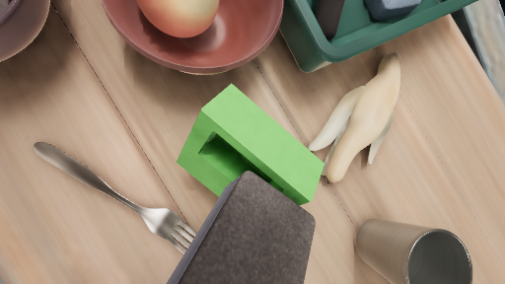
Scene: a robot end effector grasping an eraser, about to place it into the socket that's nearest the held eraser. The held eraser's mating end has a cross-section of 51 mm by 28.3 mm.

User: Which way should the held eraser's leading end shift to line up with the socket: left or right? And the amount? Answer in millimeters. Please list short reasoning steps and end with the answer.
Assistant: Leading end at (270, 199), socket at (238, 170)
Gap along the axis ≈ 4.9 mm
Pushed straight in, it lands at (273, 193)
Its miss has a component of 42.2 px right
Scale that way ≈ 1.6 px/mm
Offset = 42.2 / 1.6 = 26.4 mm
Final answer: Left, 26.4 mm
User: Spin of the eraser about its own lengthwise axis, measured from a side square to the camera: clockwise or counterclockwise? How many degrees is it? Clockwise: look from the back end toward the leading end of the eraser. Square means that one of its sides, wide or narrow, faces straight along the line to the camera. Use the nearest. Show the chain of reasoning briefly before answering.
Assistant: Across its leading end, its midline runs from (239, 176) to (300, 221)
Square to the camera, that would run from (235, 183) to (308, 216)
So it's rolled about 23° clockwise
Final answer: Clockwise, 23 deg
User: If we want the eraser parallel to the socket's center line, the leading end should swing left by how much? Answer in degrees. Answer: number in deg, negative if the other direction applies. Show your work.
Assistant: Leading end at (270, 199)
30 mm back along its center line: (251, 247)
If it were straight, that would be at (247, 245)
The difference has a component of 4.2 px right
At about 1.99 px/mm, that's 4.2 / 1.99 = 2.1 mm
Its back end leans asin(2.1 / 30) = 4° that way, so its leading end points left
Final answer: -4
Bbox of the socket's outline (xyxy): [197, 130, 285, 203]
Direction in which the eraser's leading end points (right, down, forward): [0.39, -0.64, 0.66]
